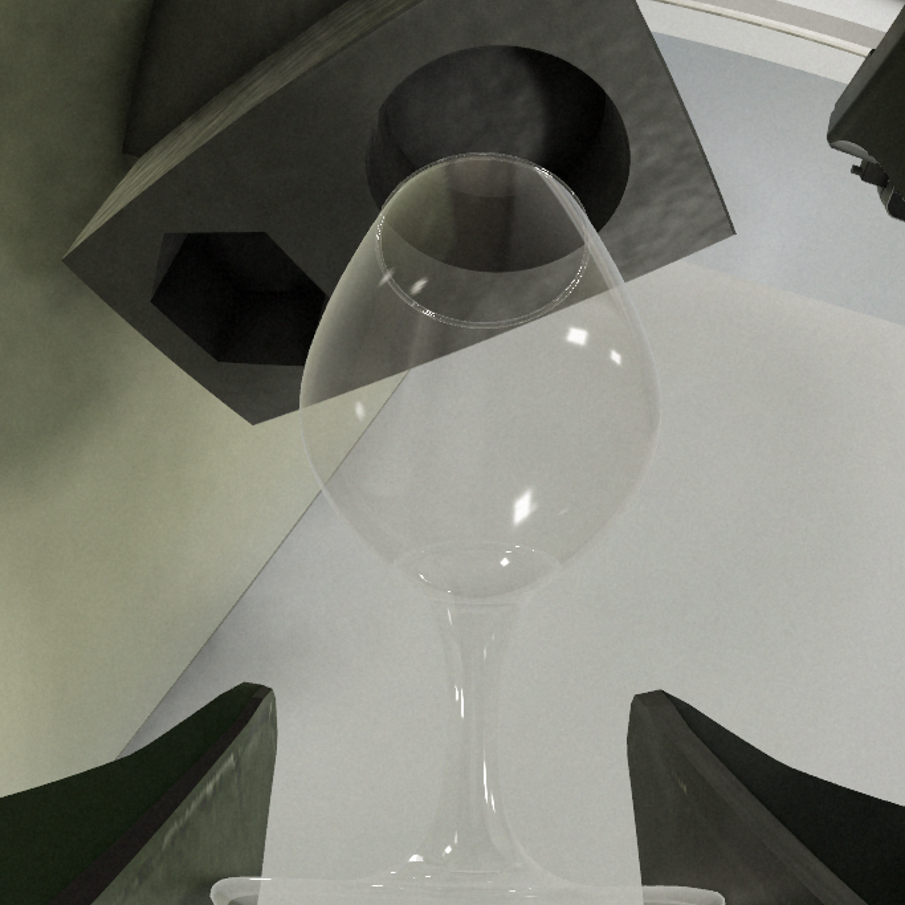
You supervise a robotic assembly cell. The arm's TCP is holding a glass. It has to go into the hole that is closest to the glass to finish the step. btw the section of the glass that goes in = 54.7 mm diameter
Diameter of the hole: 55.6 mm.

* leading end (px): (482, 247)
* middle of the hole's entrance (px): (498, 171)
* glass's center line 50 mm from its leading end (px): (480, 448)
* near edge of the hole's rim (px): (497, 45)
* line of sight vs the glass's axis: 37°
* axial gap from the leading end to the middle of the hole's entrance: 8.9 mm
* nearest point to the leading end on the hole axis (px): (499, 195)
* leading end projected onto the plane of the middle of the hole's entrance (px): (483, 221)

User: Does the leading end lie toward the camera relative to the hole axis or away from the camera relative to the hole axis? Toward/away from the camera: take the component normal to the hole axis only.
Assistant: away

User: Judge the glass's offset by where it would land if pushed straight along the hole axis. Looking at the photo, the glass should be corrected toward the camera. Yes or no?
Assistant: Yes

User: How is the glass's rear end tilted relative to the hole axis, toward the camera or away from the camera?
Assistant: toward

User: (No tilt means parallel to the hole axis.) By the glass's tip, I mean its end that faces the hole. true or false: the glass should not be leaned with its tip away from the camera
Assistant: true
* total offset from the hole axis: 13.4 mm
